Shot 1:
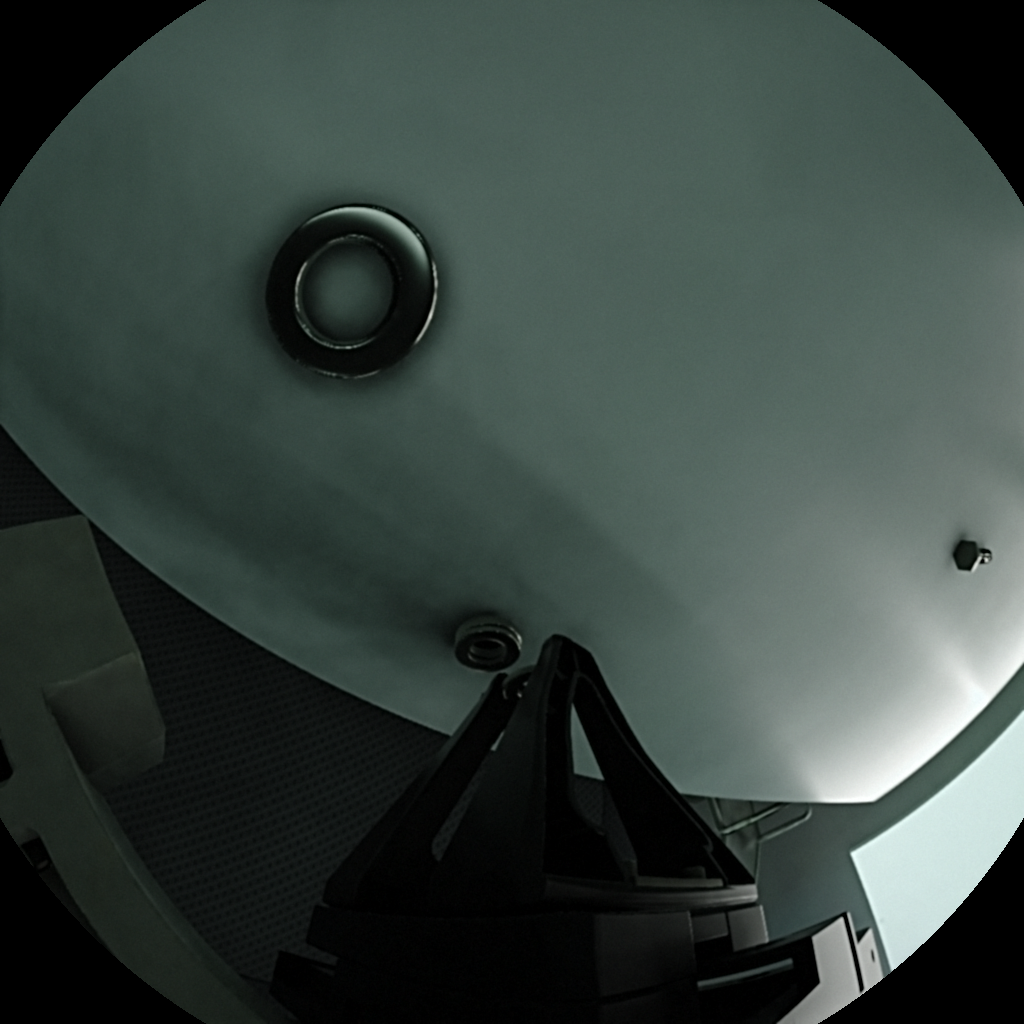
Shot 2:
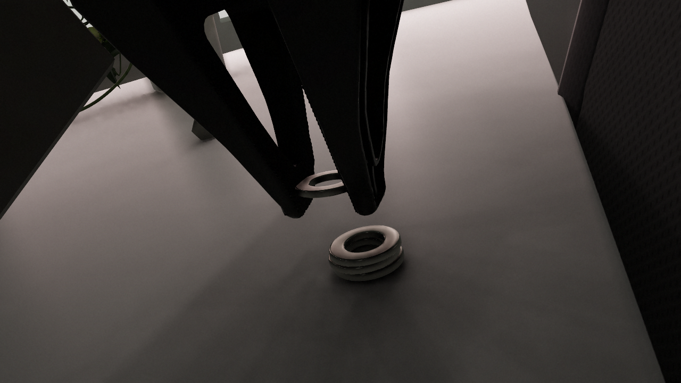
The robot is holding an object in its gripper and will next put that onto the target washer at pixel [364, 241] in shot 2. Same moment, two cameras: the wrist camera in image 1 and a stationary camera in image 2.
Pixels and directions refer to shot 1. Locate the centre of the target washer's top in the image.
[487, 653]
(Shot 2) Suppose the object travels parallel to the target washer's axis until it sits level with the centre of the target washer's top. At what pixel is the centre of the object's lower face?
[340, 227]
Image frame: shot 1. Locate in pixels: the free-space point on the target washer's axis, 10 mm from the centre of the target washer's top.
[488, 680]
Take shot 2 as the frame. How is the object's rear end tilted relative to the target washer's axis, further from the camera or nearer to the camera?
Further
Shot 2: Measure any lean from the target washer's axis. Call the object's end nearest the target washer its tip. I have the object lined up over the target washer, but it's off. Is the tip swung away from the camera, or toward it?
Toward the camera.
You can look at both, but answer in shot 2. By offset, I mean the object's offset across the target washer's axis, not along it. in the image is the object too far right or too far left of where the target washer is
too far left
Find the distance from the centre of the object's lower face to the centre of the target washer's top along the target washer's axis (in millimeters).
13
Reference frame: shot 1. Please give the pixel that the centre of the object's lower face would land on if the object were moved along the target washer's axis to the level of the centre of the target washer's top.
[533, 647]
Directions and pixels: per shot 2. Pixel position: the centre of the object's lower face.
[329, 186]
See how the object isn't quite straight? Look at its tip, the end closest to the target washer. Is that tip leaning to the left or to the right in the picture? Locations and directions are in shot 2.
Left
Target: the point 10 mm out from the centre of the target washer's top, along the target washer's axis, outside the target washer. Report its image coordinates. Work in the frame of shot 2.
[356, 207]
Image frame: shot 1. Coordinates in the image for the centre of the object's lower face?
[537, 683]
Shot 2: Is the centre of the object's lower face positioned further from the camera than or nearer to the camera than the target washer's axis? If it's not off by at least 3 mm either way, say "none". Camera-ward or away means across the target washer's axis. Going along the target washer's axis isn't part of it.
Further
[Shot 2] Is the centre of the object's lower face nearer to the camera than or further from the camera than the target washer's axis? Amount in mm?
12 mm further
